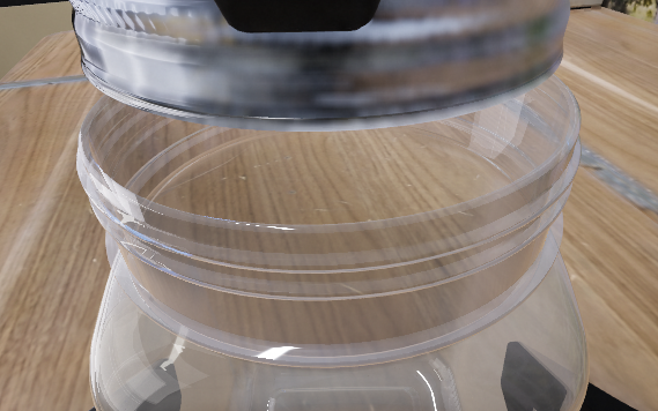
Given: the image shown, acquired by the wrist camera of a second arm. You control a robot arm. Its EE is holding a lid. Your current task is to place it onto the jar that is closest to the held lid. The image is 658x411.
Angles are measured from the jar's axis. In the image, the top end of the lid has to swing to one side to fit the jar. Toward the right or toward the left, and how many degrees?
Toward the left, 2°
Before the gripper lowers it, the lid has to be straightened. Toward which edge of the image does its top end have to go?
Left
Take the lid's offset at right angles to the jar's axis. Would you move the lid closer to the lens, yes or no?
Yes
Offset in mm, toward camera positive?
-18.0 mm
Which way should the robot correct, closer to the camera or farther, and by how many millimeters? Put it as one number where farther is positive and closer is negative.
-18.0 mm
